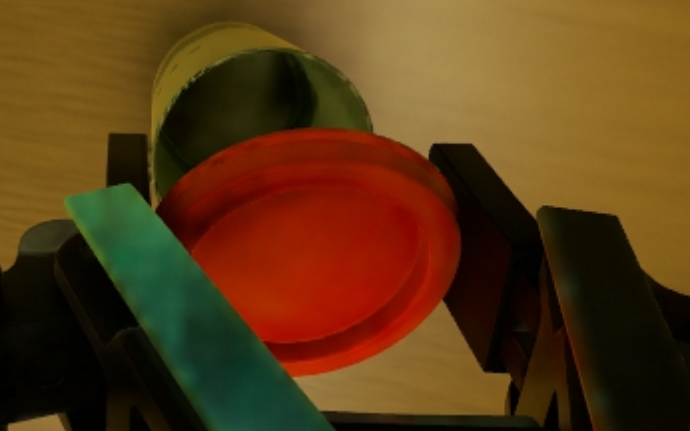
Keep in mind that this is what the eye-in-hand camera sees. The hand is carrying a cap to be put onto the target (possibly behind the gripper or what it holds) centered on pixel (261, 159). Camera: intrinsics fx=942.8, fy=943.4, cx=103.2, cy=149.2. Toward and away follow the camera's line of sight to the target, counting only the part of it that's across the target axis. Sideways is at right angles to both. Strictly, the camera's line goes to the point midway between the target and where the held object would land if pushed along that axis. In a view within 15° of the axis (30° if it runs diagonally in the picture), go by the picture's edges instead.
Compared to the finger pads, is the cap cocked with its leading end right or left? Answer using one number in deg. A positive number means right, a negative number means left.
-1
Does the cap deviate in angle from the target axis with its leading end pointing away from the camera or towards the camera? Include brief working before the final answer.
Leading end at [296, 248]
10 mm back along its center line: [307, 292]
If it were straight, that would be at [306, 272]
The difference has a component of 20.7 px away from the camera
At about 5.81 px/mm, that's 20.7 / 5.81 = 3.6 mm
Its rear end leans asin(3.6 / 10) = 21° that way, so its leading end points towards the camera
Answer: Towards
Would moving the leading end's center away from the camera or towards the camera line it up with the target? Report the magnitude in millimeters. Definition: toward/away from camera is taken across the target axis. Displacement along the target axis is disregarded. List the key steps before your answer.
Leading end at [296, 248], target at [261, 159]
Gap along the axis ≈ 34.4 mm
Pushed straight on, it lands at [270, 183]
Its miss has a component of 25.5 px away from the camera
Scale that way ≈ 4.71 px/mm
Offset = 25.5 / 4.71 = 5.4 mm
Answer: Towards, 5.4 mm
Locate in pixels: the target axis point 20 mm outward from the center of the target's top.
[274, 191]
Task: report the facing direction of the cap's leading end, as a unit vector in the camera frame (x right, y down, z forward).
[-0.01, -0.61, 0.79]
